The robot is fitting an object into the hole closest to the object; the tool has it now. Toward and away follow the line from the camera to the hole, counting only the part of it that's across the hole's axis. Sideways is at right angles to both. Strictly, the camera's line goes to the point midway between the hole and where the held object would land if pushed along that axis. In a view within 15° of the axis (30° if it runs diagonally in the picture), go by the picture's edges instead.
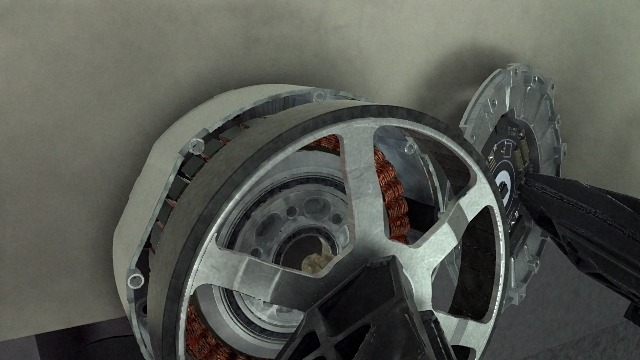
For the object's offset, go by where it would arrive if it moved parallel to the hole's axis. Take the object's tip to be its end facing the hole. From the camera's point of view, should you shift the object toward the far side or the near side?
The far side
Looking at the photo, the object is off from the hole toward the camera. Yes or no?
Yes
